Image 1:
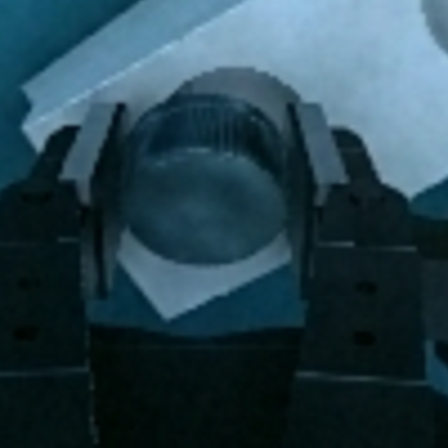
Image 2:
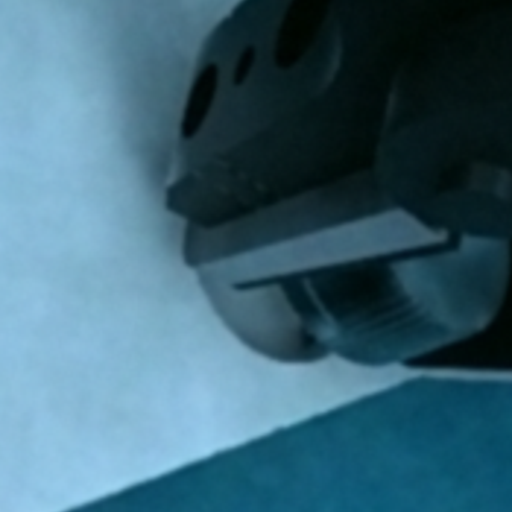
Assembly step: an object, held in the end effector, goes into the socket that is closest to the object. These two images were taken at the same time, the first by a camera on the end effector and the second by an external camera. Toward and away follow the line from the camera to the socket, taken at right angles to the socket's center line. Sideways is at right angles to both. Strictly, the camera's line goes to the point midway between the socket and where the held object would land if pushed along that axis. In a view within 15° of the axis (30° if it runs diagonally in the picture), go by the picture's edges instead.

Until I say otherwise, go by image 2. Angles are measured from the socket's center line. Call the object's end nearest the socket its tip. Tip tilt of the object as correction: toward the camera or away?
As correction, the tip should be tilted 9° away from the camera.

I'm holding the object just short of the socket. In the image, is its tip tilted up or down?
Down

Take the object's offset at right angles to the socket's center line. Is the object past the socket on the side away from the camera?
Yes

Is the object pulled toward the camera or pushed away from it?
pushed

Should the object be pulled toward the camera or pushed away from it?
pulled

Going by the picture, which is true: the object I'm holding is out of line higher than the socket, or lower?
lower
